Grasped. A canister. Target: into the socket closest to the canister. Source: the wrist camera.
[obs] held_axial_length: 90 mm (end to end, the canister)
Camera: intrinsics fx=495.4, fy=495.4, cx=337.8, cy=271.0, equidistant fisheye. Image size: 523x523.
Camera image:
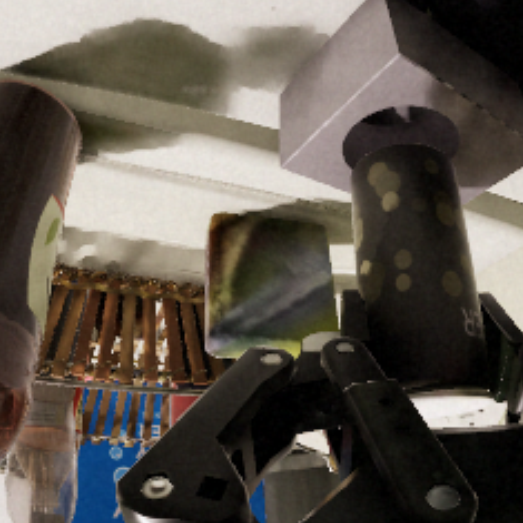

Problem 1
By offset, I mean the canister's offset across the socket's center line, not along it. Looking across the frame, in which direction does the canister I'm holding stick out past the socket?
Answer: To the left.

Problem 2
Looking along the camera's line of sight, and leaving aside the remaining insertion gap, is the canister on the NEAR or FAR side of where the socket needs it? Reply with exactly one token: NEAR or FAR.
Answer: FAR

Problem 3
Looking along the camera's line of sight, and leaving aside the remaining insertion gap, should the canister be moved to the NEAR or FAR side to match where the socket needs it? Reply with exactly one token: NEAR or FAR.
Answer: NEAR

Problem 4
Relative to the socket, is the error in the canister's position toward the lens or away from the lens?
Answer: Away from the lens
